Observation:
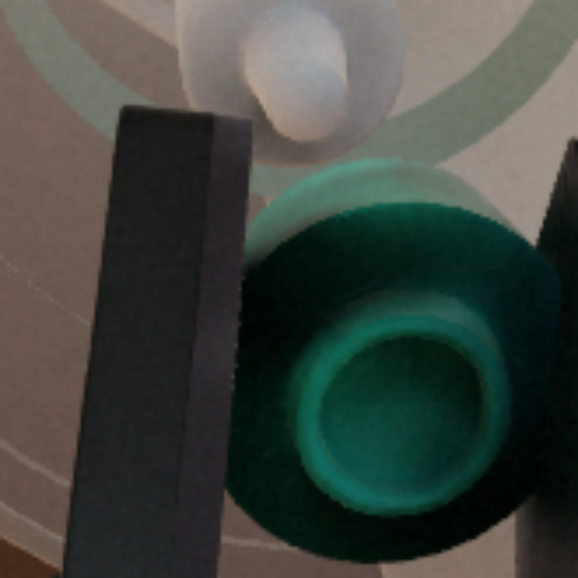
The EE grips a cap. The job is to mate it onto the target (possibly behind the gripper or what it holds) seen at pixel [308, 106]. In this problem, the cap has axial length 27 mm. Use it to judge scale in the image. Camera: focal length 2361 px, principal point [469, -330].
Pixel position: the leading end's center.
[369, 300]

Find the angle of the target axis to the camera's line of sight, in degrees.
15 degrees

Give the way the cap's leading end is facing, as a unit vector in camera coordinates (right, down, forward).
[-0.11, 0.06, 0.99]

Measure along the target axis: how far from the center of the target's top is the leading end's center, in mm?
Can't tell exactly from nearly end-on: probably 19 to 37 mm. A side view would settle it.

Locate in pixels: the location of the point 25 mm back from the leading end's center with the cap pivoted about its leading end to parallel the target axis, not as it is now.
[420, 467]

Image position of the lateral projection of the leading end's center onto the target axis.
[350, 238]

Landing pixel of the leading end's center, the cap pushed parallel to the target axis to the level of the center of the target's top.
[324, 157]

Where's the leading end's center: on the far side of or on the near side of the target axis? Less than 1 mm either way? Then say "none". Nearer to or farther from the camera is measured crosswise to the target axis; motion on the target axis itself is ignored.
Far side

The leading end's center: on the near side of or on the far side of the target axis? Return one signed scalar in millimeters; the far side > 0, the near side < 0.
4.0

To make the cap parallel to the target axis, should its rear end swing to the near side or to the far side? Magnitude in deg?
Far side, 7 degrees

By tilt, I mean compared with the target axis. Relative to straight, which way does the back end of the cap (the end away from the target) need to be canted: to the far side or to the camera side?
Far side

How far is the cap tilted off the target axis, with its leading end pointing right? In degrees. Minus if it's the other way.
0
